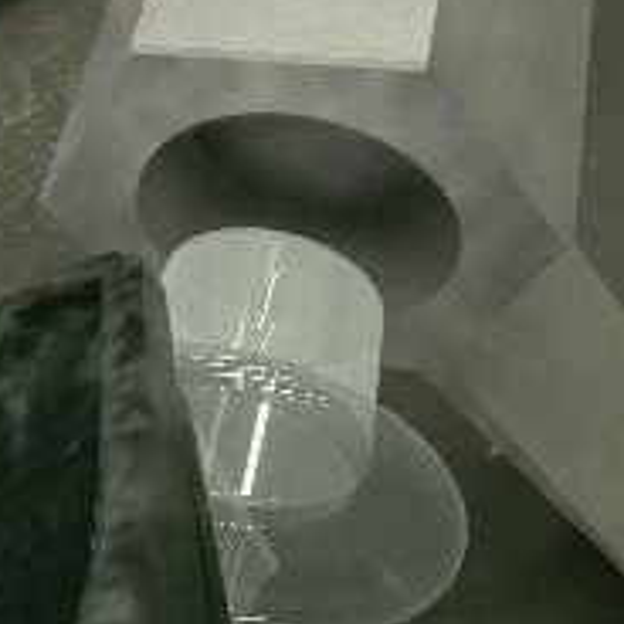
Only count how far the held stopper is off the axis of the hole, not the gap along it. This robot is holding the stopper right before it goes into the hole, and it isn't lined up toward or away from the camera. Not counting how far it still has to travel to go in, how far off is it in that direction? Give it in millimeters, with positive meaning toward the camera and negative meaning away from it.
-10.0 mm
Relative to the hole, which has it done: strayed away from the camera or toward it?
away
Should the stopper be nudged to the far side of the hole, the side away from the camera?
No
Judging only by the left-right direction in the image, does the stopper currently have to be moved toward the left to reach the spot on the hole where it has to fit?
No
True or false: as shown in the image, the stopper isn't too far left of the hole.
False
